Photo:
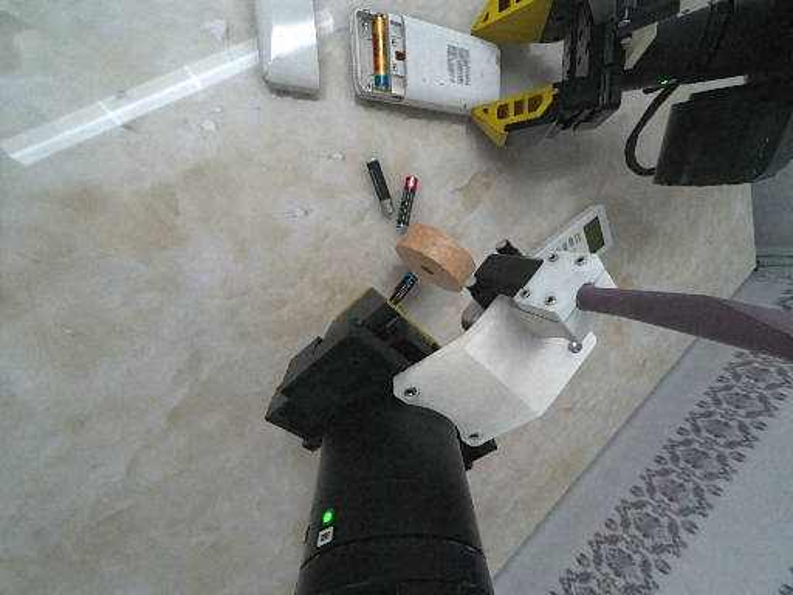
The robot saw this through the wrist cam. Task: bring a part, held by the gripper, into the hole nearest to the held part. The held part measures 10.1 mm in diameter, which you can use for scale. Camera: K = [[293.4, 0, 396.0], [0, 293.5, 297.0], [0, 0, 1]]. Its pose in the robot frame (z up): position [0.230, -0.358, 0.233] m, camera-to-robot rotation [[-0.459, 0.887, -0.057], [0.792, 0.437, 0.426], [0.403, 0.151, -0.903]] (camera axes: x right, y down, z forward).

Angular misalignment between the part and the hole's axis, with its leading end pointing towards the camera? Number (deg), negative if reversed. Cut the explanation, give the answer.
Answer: -1
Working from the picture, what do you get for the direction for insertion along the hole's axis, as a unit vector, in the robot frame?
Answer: [-0.99, 0.15, 0.00]
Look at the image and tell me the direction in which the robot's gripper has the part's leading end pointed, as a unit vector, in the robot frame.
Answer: [-0.98, 0.19, 0.01]
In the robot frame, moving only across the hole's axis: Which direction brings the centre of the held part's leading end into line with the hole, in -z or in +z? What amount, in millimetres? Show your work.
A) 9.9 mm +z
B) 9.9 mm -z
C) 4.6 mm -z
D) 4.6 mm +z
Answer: Move right ≈ 5.9 mm, along [0.13, 0.89, 0.43]
Move away from the camera ≈ -8.2 mm, along [0.06, 0.43, -0.90]
z: 5.9 × 0.43 + -8.2 × -0.9 = 9.9 mm
So: A
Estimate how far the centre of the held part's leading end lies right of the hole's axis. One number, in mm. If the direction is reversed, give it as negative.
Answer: -5.9
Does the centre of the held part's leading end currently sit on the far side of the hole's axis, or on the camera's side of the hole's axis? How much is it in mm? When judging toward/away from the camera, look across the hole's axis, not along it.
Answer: Hard to tell from this view: somewhere between 1.0 mm to the camera's side and 17.0 mm to the far side. I'd look again from closer, or from another side.
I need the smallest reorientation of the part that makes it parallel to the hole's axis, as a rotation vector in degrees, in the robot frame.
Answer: [0, -1, 3]
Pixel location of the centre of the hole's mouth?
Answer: [427, 270]
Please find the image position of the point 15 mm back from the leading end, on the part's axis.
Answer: [400, 291]
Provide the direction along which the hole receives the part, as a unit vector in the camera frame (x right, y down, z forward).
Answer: [0.57, -0.81, 0.12]
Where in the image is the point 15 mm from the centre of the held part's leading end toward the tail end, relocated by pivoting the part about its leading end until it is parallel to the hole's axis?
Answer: [401, 292]
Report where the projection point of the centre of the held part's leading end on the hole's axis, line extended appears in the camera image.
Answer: [421, 278]
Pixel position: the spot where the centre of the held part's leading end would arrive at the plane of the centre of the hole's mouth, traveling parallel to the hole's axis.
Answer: [418, 267]
